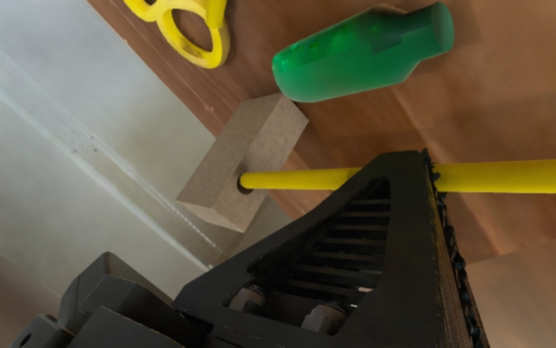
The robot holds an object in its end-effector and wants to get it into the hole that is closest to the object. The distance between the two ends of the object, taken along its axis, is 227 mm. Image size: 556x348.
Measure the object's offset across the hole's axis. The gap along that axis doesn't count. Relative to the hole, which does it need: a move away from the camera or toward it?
away

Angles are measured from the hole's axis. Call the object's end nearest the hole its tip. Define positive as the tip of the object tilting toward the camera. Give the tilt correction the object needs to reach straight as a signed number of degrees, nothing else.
-2.6

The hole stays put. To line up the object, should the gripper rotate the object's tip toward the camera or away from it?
Rotate the tip 2.6° away from the camera.

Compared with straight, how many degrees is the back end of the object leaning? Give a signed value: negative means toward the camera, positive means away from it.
+2.6°

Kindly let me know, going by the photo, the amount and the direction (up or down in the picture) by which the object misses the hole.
Up, 1.7 mm

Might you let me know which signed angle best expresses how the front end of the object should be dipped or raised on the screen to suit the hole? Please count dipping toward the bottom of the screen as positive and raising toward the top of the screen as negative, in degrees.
-2.8°

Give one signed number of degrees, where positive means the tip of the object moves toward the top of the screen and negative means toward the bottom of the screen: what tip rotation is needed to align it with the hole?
2.8
